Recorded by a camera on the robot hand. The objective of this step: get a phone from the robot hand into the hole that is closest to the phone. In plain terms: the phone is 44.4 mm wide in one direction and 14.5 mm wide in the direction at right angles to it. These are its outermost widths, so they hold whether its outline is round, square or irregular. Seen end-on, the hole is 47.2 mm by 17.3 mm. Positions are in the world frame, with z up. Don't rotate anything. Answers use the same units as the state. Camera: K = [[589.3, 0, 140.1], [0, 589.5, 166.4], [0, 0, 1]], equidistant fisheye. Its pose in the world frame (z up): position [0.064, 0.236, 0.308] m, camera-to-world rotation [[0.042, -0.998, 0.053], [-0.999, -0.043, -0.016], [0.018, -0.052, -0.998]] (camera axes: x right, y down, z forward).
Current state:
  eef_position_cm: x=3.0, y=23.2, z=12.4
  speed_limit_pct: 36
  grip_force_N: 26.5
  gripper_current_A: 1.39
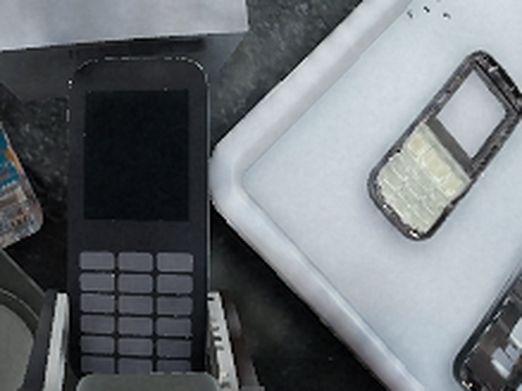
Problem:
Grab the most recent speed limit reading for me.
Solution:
36%

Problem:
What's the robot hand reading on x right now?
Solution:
3.0
